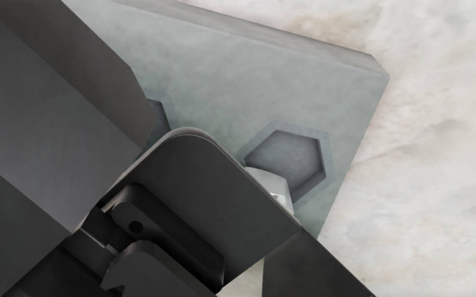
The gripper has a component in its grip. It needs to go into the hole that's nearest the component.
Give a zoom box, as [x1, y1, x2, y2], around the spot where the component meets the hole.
[120, 50, 360, 290]
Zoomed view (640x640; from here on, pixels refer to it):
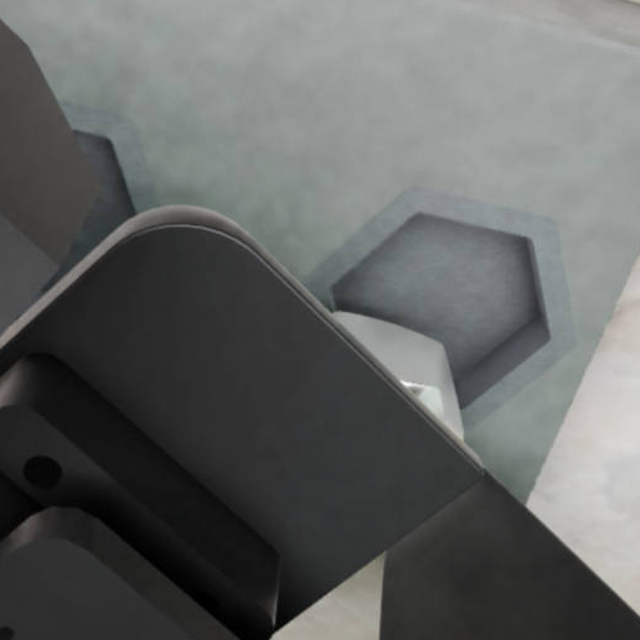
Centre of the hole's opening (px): [440, 315]
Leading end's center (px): [362, 395]
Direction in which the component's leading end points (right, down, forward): [0.13, -0.48, 0.87]
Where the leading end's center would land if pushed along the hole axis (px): [356, 347]
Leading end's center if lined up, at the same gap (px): [452, 361]
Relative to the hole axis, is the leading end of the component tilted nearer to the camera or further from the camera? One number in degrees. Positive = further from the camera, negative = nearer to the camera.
2.1
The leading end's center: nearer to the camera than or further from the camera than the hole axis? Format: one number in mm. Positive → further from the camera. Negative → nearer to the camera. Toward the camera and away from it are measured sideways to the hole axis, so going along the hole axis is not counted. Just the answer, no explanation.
3
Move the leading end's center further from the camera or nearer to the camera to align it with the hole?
Nearer
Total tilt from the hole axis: 10.1 degrees
